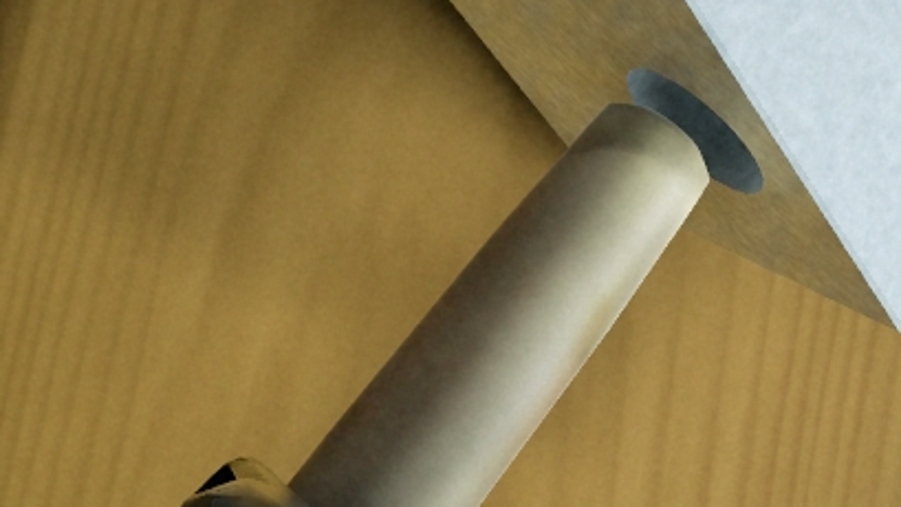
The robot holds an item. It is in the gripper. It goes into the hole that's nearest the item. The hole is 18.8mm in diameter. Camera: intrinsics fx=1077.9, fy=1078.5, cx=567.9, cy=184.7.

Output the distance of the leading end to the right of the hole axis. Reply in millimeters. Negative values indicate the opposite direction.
-2.1
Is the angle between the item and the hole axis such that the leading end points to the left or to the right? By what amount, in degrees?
left, 4 degrees
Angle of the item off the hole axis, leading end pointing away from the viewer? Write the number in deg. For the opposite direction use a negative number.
1
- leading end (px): (667, 131)
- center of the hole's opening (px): (693, 132)
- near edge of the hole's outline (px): (713, 111)
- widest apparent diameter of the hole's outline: 176 px
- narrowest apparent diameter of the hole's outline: 55 px
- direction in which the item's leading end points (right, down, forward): [0.61, -0.76, 0.21]
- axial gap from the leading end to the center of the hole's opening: 1.9 mm
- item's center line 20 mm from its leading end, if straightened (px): (541, 269)
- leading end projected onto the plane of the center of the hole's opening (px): (678, 119)
